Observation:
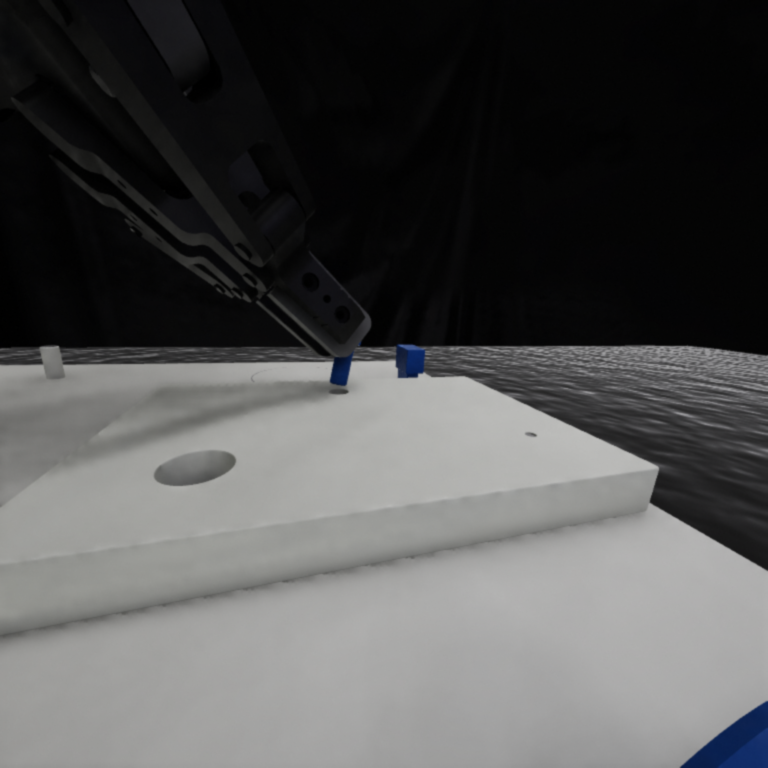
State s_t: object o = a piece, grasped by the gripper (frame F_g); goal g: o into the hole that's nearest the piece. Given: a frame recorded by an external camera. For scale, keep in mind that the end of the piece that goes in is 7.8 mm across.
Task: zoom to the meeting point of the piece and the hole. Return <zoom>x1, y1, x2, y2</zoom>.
<zoom>290, 330, 390, 430</zoom>
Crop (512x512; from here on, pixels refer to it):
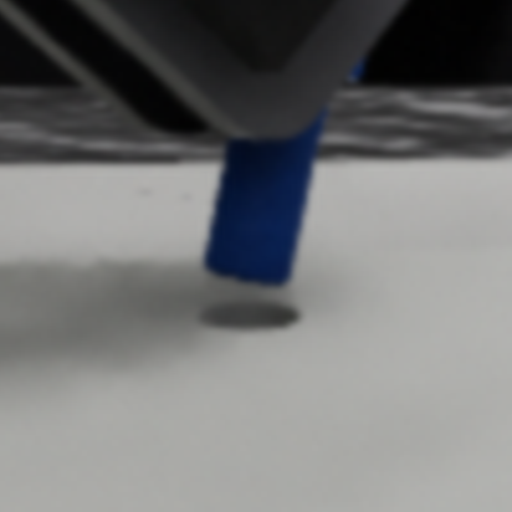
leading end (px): (245, 277)
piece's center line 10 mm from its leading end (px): (268, 165)
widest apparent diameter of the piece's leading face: 89 px
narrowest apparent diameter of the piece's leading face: 10 px
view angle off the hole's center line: 74 degrees
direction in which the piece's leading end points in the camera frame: [-0.21, 0.97, 0.08]
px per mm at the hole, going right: 11.7
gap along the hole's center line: 2.3 mm
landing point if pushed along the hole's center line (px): (245, 302)
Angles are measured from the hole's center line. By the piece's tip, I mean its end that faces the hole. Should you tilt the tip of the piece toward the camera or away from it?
away
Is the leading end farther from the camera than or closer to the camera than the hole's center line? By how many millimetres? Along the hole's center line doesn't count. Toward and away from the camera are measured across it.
3.5 mm farther
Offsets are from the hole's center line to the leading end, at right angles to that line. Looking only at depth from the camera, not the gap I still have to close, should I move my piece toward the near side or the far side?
Toward the near side.
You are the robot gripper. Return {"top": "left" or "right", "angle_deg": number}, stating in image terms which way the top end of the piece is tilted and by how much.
{"top": "right", "angle_deg": 11}
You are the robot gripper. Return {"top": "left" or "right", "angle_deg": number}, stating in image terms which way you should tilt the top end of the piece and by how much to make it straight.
{"top": "left", "angle_deg": 11}
